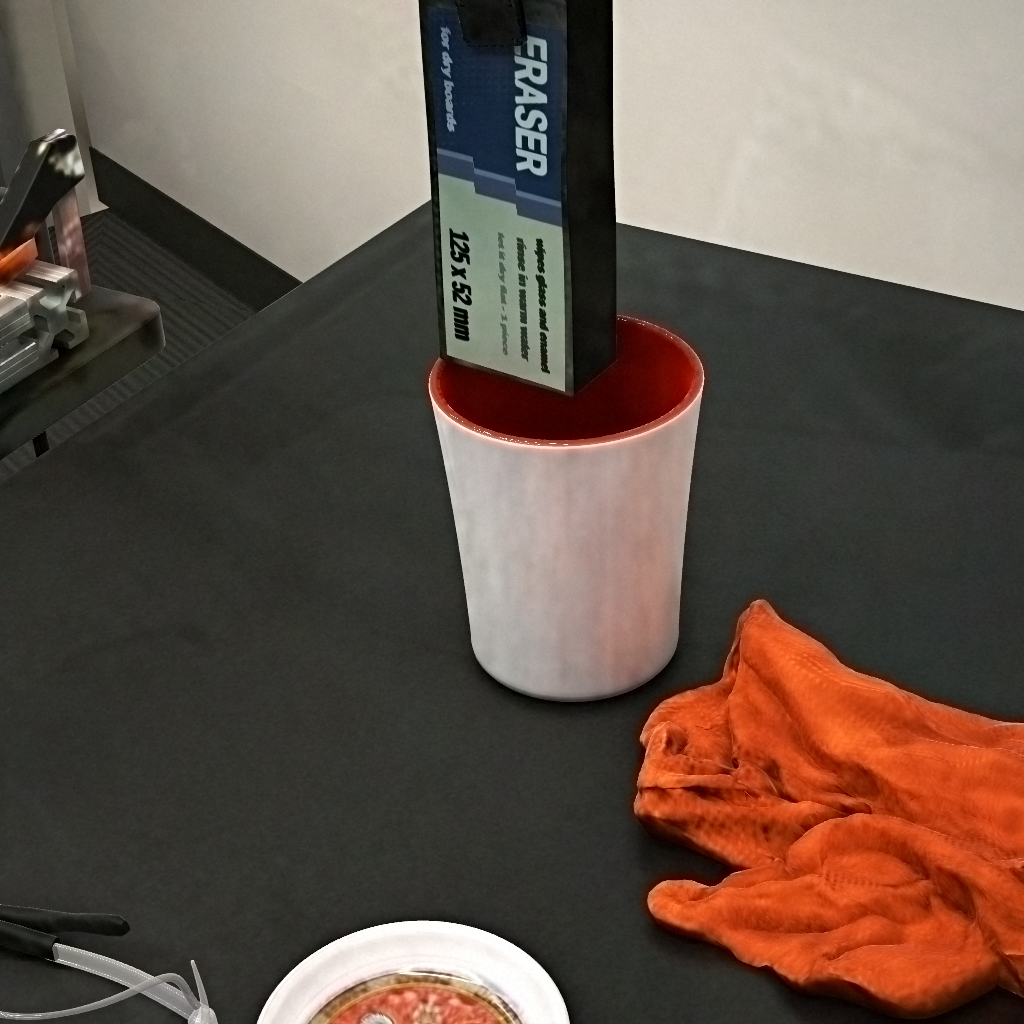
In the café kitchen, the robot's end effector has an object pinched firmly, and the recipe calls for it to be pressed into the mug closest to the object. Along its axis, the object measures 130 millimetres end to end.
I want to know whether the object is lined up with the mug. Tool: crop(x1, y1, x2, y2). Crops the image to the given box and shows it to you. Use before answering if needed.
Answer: crop(250, 0, 790, 540)
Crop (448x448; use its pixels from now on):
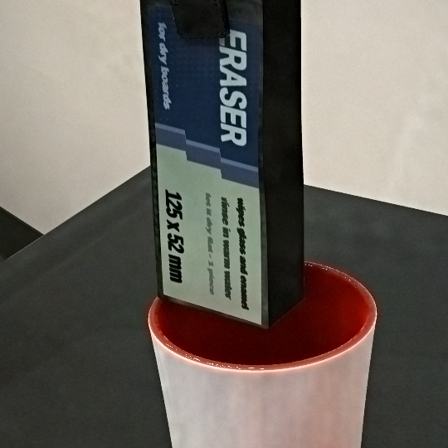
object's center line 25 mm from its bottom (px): (227, 242)
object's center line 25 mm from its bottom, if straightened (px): (227, 242)
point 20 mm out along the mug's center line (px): (260, 264)
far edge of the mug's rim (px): (259, 260)
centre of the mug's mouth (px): (261, 309)
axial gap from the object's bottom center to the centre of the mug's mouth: 3 mm
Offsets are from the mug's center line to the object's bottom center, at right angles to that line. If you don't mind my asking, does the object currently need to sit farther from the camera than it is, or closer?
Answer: closer
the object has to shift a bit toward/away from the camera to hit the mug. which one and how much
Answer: toward, 5 mm
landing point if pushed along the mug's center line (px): (230, 305)
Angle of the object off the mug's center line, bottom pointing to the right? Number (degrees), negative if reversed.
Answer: 0
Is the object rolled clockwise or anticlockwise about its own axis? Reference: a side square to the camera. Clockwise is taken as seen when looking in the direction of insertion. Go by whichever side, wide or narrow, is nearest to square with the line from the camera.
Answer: clockwise
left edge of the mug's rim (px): (156, 313)
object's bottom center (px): (229, 298)
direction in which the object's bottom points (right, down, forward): [0.04, 0.83, 0.55]
